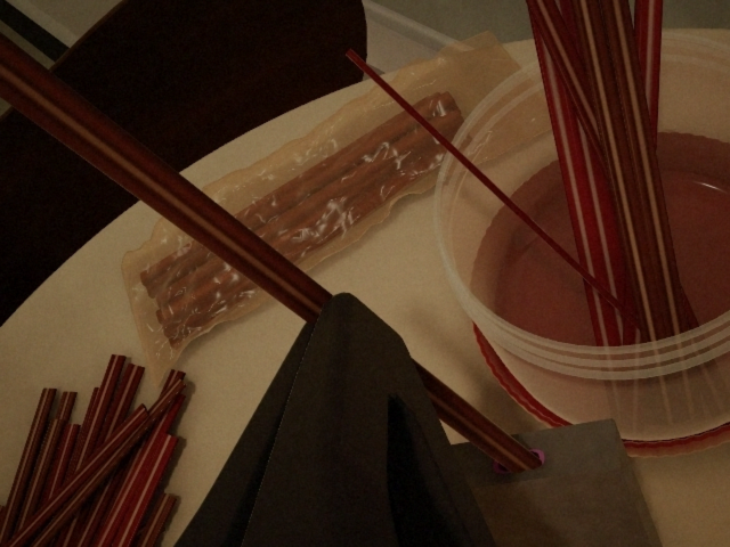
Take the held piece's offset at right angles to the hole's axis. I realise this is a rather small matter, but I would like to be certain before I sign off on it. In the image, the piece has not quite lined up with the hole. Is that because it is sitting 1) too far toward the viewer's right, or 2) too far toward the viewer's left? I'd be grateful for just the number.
1
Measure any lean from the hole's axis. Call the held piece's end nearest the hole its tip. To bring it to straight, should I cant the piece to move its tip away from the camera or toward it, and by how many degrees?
Tip toward the camera, 6°
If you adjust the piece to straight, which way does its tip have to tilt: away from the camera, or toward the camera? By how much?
Toward the camera, 6 degrees
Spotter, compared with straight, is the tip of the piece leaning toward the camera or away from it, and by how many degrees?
Away from the camera, 6°
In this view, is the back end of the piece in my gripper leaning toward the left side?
Yes
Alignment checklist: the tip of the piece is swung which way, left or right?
right
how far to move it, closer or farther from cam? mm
farther, 2.6 mm
